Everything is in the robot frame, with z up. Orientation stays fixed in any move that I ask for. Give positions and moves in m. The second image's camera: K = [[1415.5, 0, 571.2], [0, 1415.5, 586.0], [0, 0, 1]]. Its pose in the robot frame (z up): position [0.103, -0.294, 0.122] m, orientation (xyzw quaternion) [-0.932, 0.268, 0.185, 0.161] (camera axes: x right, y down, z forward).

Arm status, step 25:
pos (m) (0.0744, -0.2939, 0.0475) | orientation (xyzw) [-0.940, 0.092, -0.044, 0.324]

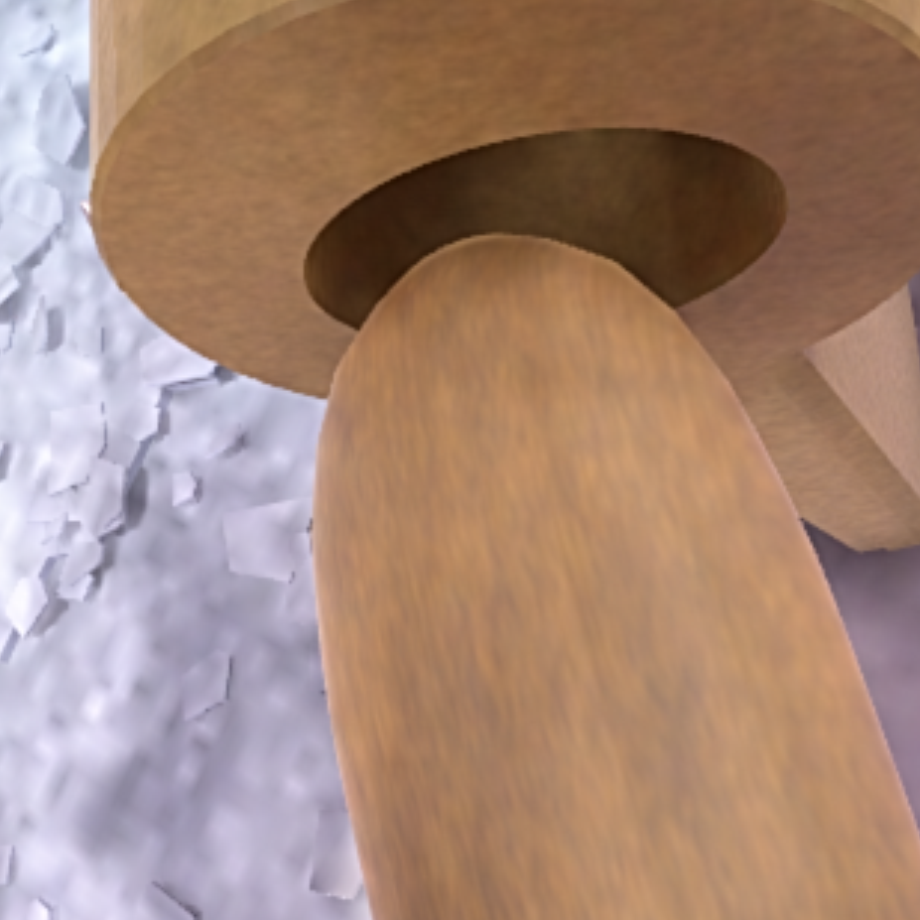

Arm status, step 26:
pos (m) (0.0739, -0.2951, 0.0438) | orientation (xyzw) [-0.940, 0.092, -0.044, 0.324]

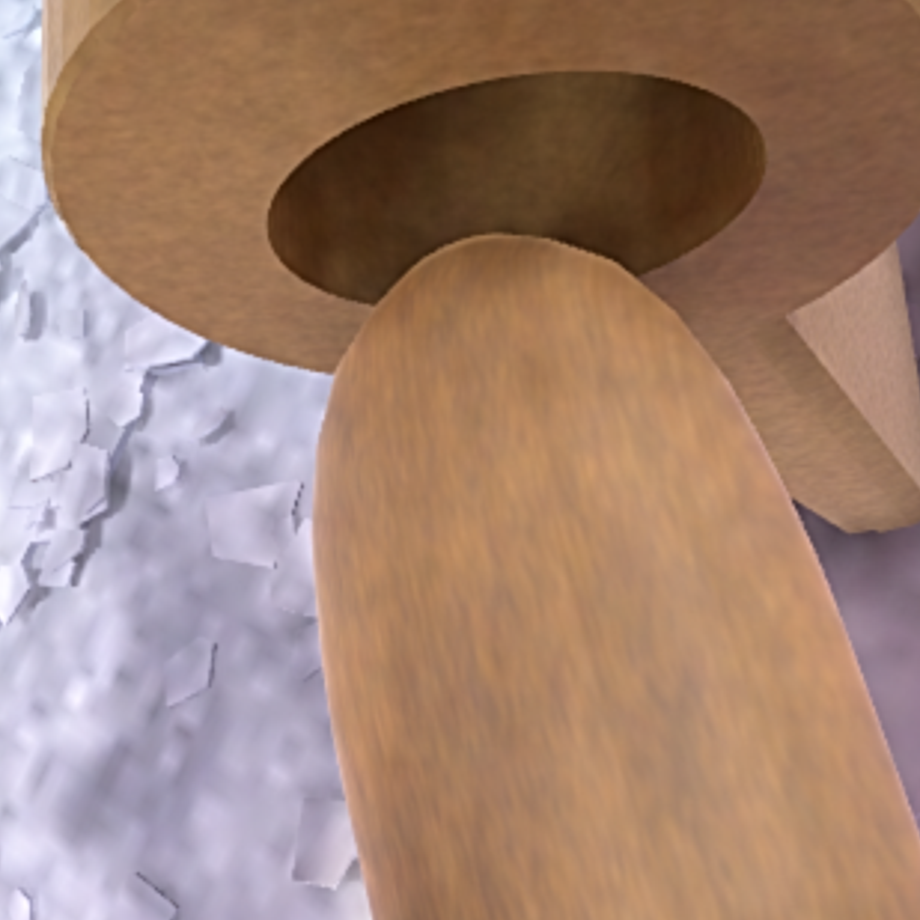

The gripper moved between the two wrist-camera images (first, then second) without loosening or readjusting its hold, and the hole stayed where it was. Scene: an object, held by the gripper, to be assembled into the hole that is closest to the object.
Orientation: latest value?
[-0.940, 0.092, -0.044, 0.324]
